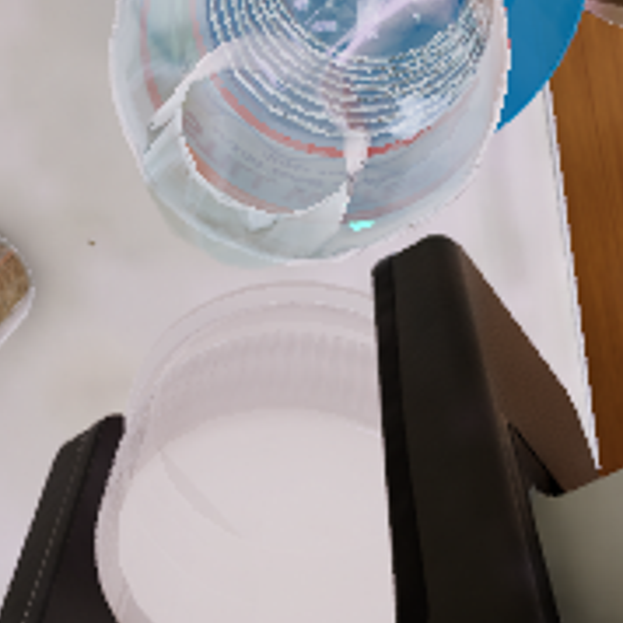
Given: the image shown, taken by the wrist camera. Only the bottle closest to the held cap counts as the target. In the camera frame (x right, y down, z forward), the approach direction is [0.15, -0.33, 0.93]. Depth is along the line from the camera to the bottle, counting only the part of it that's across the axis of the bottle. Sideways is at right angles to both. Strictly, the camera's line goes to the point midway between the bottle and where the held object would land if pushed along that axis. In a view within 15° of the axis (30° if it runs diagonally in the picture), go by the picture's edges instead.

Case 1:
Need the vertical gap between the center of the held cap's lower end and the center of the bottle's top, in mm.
36
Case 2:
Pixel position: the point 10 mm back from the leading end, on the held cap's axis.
(293, 523)
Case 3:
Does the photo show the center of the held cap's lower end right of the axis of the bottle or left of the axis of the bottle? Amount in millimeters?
14 mm right
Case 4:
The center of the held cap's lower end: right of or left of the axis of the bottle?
right
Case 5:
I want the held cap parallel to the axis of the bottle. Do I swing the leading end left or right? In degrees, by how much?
6 degrees right
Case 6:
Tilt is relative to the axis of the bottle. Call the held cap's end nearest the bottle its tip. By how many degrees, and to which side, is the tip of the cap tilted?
6° to the left
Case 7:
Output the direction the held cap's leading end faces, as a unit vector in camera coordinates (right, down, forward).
[0.06, -0.35, 0.93]
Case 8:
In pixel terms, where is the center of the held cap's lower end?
(301, 434)
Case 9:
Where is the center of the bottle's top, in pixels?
(246, 171)
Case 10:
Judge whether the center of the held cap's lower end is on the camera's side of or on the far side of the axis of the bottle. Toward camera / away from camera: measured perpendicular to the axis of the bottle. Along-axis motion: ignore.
far side
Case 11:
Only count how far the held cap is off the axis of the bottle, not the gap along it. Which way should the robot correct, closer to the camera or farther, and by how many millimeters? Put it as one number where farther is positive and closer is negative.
-4 mm
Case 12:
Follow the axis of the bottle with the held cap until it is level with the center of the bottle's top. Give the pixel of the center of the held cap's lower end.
(348, 246)
